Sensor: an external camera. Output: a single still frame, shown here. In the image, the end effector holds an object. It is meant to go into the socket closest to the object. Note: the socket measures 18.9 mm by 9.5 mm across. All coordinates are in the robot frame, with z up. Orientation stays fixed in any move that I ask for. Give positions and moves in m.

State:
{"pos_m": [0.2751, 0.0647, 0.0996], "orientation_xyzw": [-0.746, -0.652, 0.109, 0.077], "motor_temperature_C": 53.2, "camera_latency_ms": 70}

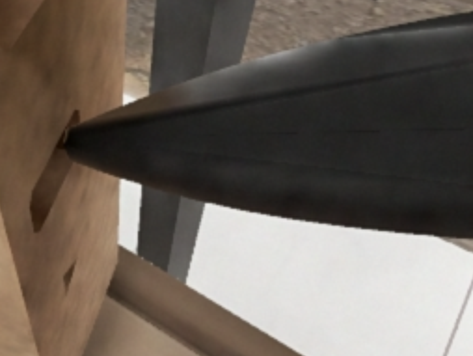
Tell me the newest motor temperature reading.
53.2 C

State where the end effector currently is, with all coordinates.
[0.2751, 0.0647, 0.0996]
